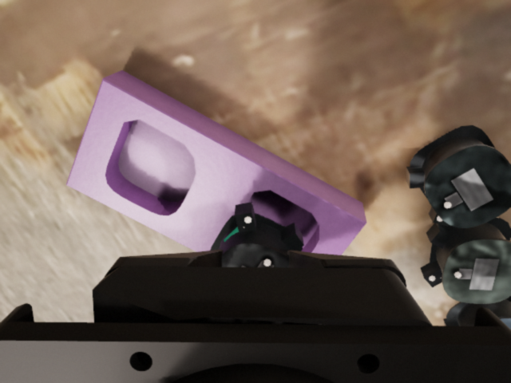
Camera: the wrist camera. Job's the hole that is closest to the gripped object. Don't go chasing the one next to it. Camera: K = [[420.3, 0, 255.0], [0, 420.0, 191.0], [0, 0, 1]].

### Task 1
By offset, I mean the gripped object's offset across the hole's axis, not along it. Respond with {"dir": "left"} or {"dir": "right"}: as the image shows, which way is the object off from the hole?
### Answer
{"dir": "left"}
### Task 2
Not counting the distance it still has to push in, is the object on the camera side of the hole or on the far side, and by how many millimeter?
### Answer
On the far side, 1 mm.
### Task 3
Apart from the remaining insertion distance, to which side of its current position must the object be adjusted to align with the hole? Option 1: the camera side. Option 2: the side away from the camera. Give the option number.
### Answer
1
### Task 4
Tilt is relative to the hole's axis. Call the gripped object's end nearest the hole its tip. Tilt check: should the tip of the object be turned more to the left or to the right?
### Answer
right
